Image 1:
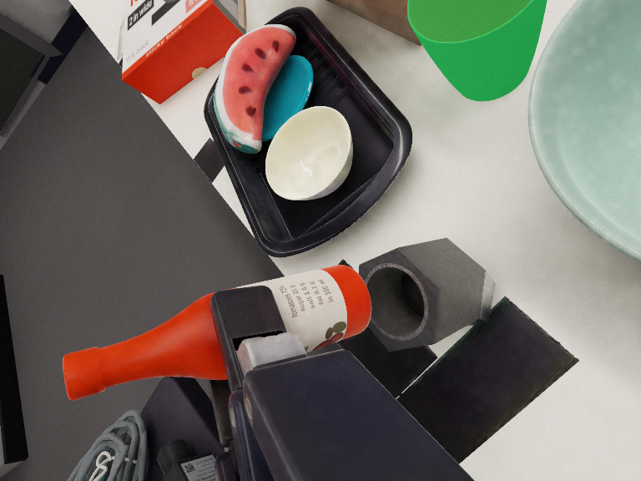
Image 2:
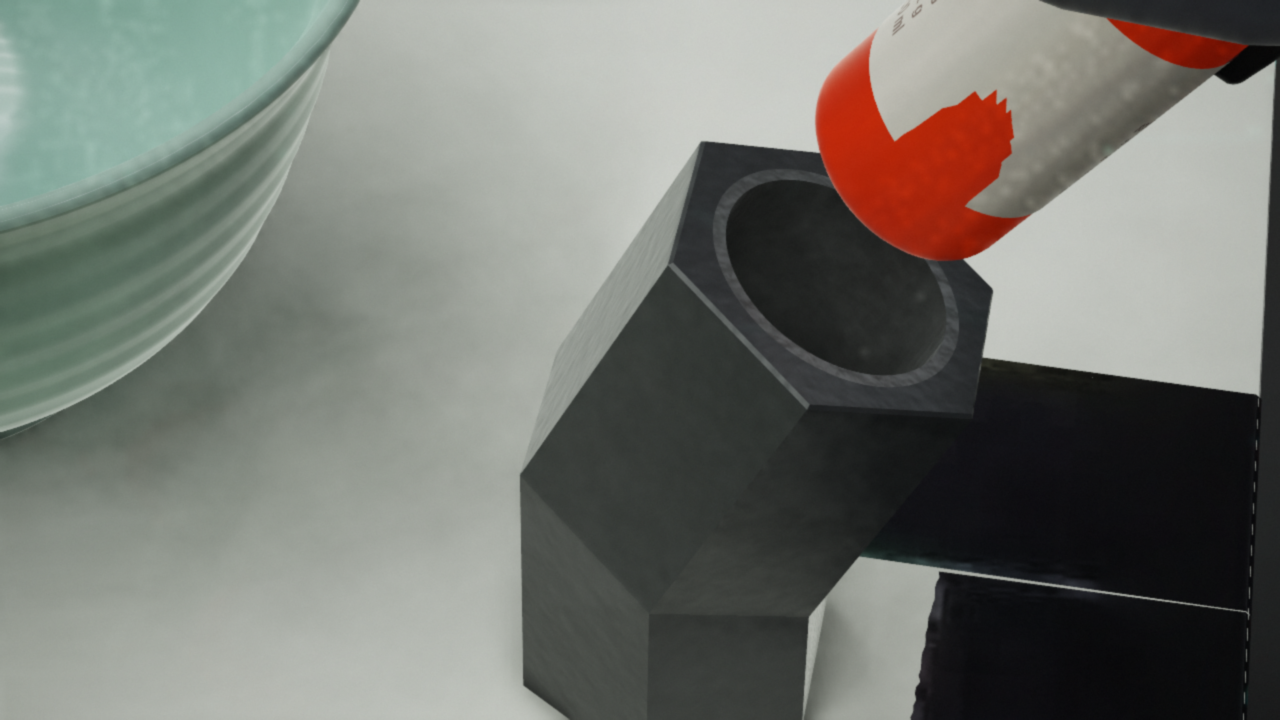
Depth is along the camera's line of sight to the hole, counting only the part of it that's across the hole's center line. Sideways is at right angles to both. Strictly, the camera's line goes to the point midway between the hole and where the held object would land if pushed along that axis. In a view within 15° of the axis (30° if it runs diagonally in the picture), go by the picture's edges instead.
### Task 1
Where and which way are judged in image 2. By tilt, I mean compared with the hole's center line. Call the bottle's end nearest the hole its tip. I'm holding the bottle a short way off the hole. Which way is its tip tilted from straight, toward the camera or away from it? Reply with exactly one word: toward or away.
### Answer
away

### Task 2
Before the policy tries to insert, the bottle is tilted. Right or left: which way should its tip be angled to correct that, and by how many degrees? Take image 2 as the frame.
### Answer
Right, 10 degrees

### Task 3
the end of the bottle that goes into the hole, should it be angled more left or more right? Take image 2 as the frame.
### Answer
right

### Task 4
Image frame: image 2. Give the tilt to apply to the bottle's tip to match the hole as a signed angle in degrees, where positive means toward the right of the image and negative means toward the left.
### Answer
+10°

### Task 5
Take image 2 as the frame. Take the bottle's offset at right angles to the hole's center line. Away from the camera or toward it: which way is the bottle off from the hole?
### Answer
toward

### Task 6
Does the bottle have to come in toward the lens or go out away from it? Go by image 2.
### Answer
out

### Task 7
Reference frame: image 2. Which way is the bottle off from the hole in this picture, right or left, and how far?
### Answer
Left, 2.2 mm

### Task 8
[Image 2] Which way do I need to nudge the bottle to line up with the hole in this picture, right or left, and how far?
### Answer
Right, 2.2 mm

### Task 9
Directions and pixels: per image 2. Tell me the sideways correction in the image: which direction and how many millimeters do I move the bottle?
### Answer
Right, 2.2 mm
